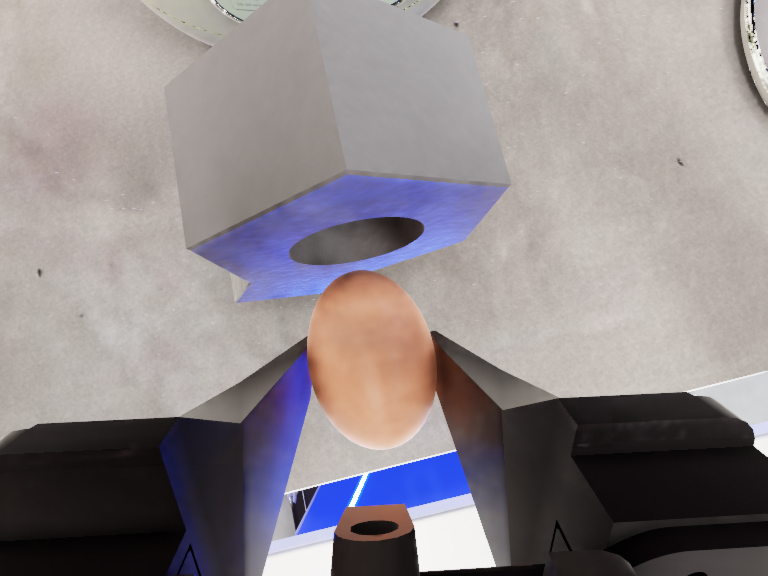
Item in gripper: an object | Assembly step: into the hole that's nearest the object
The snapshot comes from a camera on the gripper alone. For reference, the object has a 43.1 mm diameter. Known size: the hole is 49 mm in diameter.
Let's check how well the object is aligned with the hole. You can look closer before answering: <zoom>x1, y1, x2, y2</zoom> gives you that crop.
<zoom>80, 110, 530, 560</zoom>
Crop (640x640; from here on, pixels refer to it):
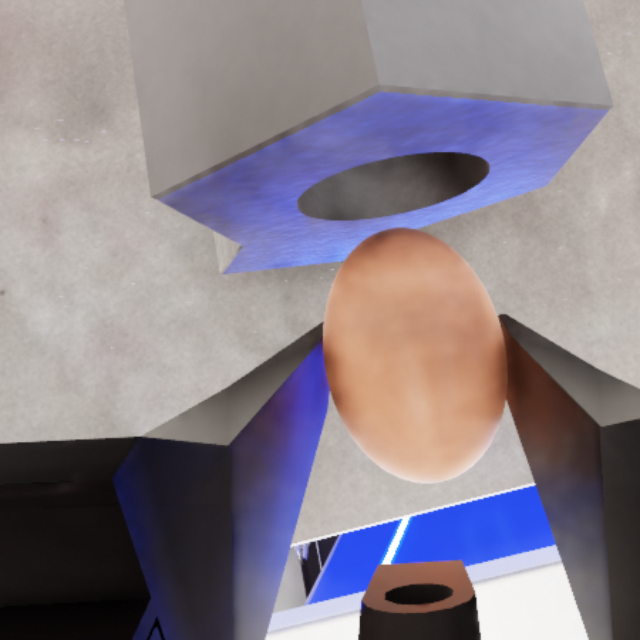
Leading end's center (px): (388, 228)
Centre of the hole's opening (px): (395, 191)
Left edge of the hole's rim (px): (299, 210)
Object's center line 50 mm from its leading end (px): (432, 430)
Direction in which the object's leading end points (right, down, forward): [-0.21, -0.98, -0.03]
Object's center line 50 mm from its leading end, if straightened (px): (432, 441)
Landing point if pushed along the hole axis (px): (379, 188)

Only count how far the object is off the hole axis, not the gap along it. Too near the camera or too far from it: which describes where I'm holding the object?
Too near the camera.

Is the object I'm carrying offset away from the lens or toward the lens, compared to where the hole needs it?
It's offset toward the lens.

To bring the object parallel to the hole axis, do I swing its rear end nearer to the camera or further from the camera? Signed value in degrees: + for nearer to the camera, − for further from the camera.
11

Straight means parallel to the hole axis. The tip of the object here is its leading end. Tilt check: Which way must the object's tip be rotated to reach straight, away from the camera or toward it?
The tip must be rotated 11° away from the camera.
